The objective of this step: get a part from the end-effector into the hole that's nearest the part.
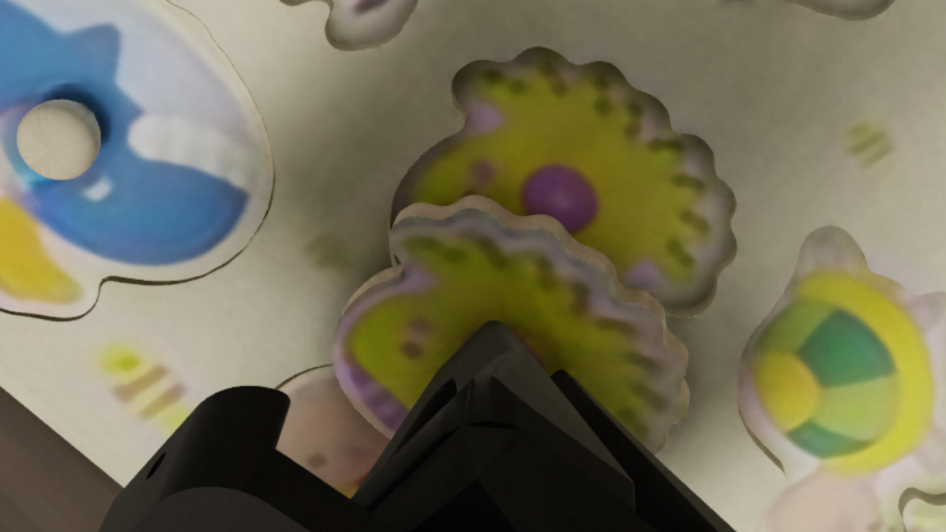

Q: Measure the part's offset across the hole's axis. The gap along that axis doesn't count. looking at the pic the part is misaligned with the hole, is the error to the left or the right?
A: to the left
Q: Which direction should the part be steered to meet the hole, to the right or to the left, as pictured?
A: It should be steered to the right.
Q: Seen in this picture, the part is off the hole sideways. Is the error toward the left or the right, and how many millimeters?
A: Toward the left, 8 mm
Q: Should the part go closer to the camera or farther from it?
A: Closer
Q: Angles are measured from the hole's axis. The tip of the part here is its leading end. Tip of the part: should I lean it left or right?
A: Left.
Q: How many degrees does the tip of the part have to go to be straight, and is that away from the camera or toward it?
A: 12°, away from the camera
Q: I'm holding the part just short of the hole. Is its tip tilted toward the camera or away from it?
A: Toward the camera.
